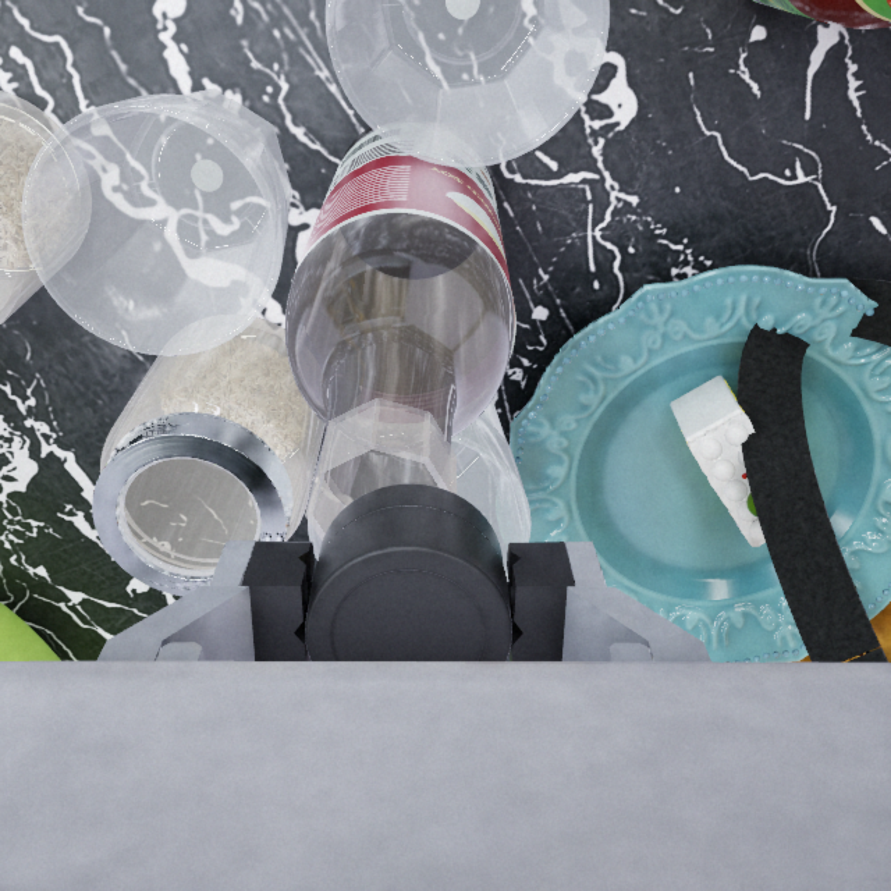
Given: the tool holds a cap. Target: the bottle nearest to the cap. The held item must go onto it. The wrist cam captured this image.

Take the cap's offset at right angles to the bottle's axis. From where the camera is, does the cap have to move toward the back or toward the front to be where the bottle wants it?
front
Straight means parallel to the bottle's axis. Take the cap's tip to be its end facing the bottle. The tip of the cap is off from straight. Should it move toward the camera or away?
toward
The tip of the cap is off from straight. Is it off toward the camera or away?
away
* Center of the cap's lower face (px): x=410, y=564
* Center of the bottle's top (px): x=380, y=509
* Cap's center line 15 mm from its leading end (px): x=409, y=610
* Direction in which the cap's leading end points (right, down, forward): [-0.02, -0.40, 0.92]
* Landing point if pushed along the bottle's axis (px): x=413, y=522
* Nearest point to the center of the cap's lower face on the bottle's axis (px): x=376, y=551
